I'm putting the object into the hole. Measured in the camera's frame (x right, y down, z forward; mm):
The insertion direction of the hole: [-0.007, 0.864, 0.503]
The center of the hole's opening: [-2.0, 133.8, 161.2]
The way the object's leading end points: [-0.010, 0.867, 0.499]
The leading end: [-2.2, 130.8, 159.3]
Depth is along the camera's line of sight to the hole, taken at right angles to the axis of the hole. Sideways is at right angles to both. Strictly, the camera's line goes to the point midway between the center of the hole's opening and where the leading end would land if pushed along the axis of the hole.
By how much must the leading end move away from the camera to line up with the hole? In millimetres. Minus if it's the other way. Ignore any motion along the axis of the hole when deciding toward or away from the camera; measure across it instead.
0.1

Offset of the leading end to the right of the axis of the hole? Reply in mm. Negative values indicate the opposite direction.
-0.3

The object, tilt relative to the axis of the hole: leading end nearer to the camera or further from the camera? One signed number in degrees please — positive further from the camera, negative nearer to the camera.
0
